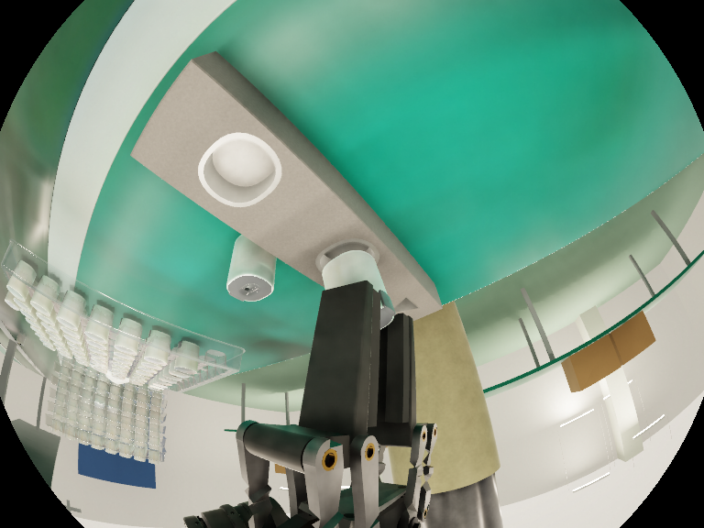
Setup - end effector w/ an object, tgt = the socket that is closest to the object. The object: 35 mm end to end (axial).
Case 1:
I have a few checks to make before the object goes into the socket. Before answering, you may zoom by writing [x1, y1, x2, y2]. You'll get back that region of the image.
[300, 210, 400, 310]
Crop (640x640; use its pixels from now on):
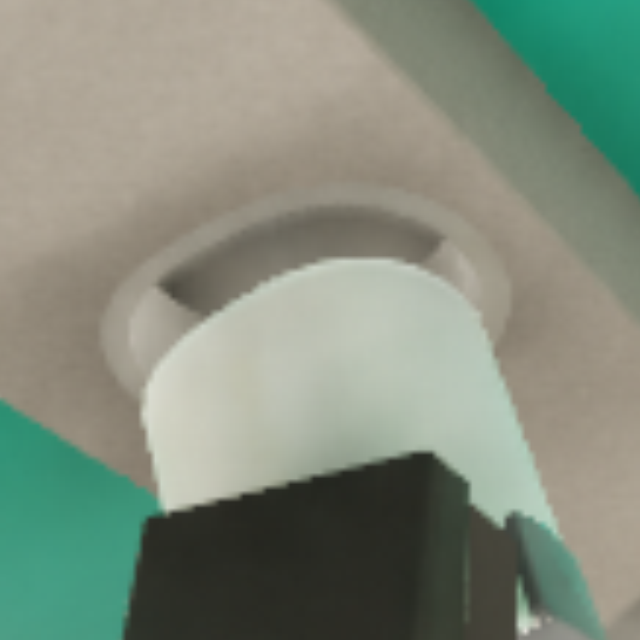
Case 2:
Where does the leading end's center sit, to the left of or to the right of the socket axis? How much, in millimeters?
Right, 0.1 mm
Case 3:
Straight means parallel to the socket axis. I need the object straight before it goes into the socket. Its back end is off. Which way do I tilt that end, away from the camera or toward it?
Away from the camera.
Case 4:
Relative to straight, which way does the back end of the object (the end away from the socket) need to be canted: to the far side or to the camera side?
Far side
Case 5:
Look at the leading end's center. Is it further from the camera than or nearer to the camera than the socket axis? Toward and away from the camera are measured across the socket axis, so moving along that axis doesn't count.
Nearer
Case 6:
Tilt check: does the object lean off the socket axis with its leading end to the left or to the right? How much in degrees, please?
Left, 6°
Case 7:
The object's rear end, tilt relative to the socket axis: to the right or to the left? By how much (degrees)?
Right, 6°
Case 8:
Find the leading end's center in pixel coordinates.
(317, 383)
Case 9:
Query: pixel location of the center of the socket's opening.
(307, 326)
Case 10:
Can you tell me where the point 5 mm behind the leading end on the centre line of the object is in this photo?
(329, 427)
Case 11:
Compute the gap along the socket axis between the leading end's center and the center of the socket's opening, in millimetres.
7.6 mm
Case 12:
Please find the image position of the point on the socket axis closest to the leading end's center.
(316, 393)
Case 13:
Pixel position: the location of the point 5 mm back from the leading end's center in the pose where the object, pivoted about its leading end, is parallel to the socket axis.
(323, 430)
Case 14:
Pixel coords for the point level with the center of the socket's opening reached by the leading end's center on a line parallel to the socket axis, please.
(307, 316)
